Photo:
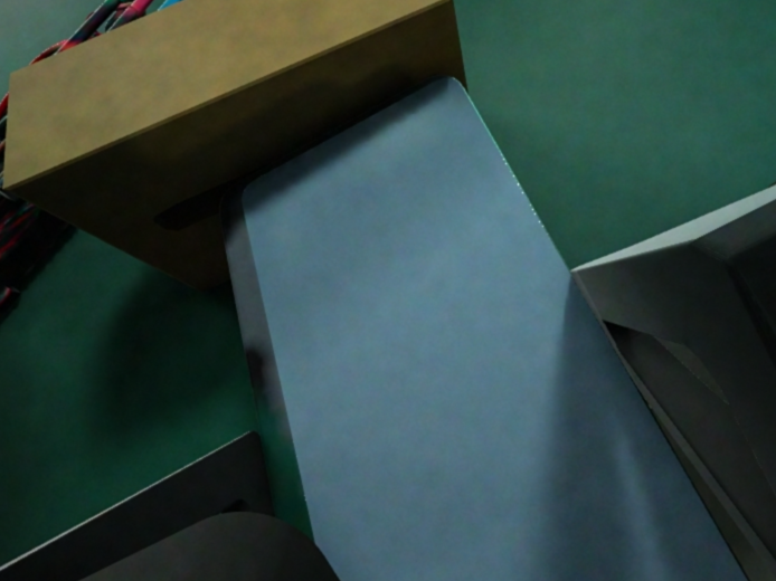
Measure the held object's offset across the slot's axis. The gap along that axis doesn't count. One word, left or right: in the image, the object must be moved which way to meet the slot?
left

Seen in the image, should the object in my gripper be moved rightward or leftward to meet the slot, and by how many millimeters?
Leftward, 15.9 mm

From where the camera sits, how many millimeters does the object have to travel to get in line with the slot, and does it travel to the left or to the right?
15.9 mm, to the left

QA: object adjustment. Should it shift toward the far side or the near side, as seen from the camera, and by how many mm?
Far side, 9.7 mm

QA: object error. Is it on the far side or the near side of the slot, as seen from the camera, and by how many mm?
Near side, 9.7 mm

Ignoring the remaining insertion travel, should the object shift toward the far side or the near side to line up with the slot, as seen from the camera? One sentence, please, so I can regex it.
It should shift toward the far side.

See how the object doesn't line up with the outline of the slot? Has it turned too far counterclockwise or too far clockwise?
counterclockwise

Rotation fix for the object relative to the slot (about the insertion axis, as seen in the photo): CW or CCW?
CW
